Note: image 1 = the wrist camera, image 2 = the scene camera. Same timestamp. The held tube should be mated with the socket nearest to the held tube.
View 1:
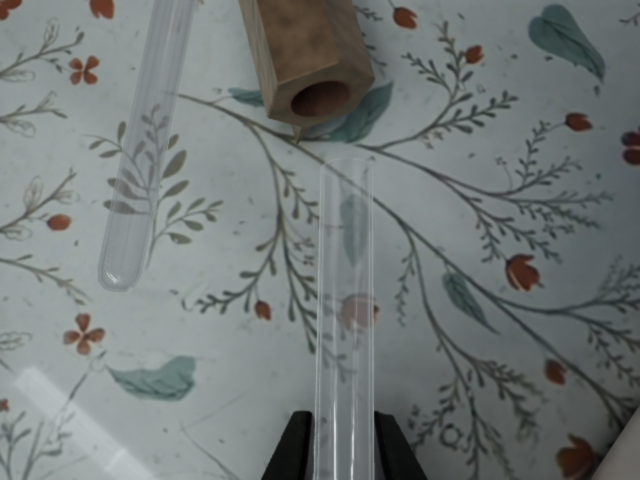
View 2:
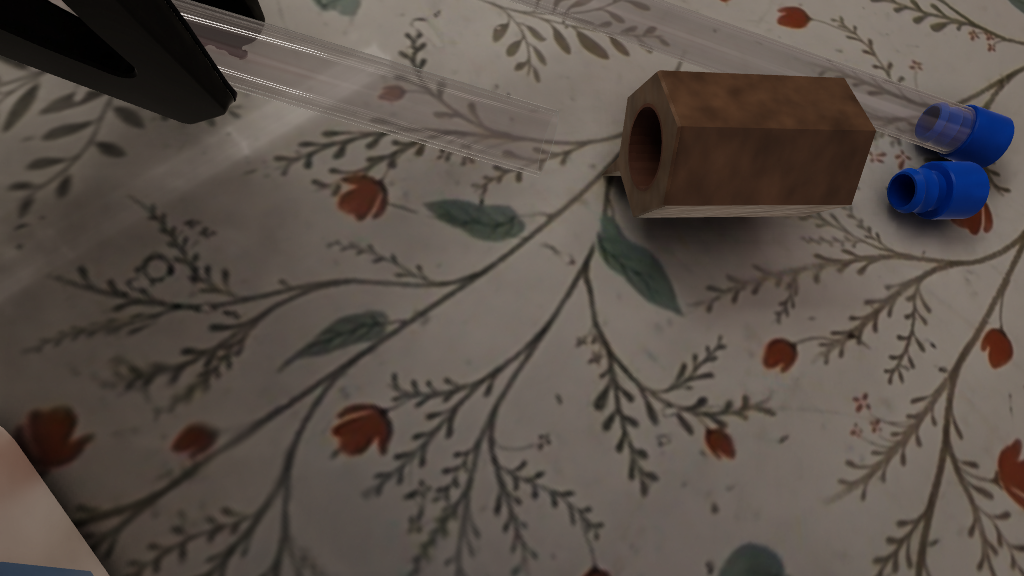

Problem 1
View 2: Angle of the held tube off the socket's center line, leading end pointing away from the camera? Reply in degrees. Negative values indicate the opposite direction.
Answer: -6
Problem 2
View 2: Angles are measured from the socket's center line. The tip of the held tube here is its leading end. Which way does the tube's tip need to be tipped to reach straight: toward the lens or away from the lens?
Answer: Away from the lens, by 6°.
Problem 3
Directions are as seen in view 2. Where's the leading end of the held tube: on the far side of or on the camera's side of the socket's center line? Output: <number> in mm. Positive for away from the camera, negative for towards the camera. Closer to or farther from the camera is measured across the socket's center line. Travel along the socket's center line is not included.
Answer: -3.4
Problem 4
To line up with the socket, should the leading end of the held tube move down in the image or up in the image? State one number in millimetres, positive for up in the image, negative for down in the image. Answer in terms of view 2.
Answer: -0.5
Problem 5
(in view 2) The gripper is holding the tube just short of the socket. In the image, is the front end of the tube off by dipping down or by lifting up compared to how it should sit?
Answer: down
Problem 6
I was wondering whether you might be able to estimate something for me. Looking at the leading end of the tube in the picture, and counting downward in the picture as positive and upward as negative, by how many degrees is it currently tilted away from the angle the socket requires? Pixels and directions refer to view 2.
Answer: +15°
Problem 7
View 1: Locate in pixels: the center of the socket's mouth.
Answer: (320, 100)
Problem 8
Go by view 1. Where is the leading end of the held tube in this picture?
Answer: (346, 168)
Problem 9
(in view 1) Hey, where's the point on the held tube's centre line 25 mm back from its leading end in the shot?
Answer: (345, 265)
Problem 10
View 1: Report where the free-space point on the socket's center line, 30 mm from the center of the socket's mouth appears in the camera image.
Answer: (348, 202)
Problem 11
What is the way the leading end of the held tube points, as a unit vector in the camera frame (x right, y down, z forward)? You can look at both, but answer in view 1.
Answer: [0.02, -0.97, 0.22]
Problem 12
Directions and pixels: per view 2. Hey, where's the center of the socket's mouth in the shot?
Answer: (644, 147)
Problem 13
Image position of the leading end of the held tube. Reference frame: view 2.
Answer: (547, 143)
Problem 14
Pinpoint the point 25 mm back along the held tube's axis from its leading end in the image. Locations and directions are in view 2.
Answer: (424, 107)
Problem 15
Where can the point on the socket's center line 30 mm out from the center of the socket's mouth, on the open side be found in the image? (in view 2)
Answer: (504, 145)
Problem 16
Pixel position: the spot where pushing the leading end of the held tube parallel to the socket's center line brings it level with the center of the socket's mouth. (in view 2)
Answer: (651, 145)
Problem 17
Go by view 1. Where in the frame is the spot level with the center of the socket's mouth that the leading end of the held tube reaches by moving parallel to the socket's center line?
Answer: (325, 92)
